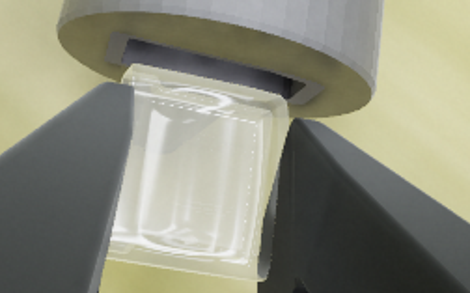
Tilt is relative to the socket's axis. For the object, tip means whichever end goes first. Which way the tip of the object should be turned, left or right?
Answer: It should be turned to the right.

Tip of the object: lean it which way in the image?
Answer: Right

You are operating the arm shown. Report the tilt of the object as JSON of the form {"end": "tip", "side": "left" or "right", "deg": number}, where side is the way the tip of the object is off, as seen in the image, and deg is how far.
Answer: {"end": "tip", "side": "left", "deg": 3}

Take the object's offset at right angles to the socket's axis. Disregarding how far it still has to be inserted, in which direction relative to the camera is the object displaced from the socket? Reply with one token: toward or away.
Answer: toward

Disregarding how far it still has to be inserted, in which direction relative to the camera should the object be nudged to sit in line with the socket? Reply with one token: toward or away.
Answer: away

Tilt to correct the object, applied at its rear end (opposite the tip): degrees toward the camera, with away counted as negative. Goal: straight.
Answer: 2°
